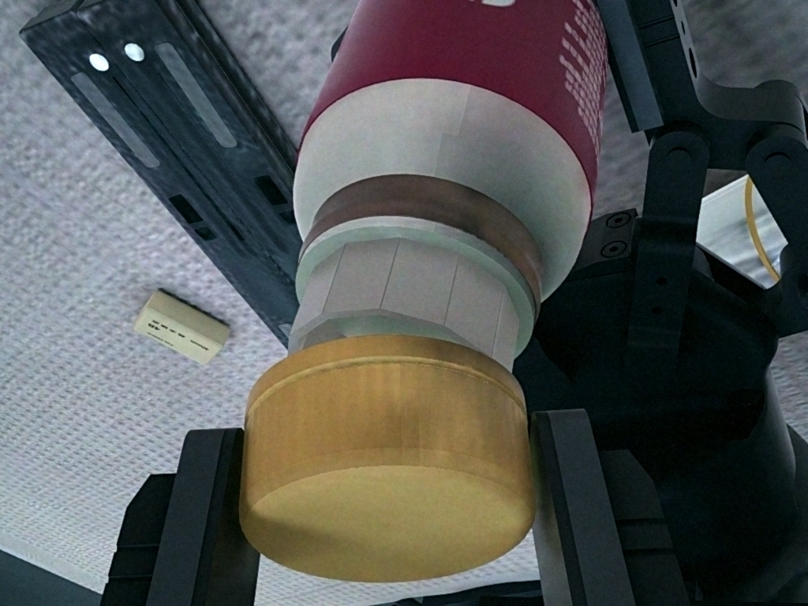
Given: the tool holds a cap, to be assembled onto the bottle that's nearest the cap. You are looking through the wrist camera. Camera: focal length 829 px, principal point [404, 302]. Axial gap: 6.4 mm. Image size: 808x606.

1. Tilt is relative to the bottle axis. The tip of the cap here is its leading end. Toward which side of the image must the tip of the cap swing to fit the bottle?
Right
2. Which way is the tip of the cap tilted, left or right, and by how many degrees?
Left, 14 degrees
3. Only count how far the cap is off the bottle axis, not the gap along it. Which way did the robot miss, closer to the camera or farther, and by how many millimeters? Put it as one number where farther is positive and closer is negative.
-1 mm
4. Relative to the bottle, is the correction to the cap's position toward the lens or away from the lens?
Away from the lens
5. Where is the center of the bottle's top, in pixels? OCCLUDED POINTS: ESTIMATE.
[394, 379]
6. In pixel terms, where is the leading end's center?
[386, 413]
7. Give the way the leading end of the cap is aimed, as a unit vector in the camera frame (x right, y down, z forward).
[-0.03, -0.79, 0.61]
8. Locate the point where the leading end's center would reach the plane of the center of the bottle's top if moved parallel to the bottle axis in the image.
[395, 377]
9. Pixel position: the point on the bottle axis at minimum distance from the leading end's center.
[384, 416]
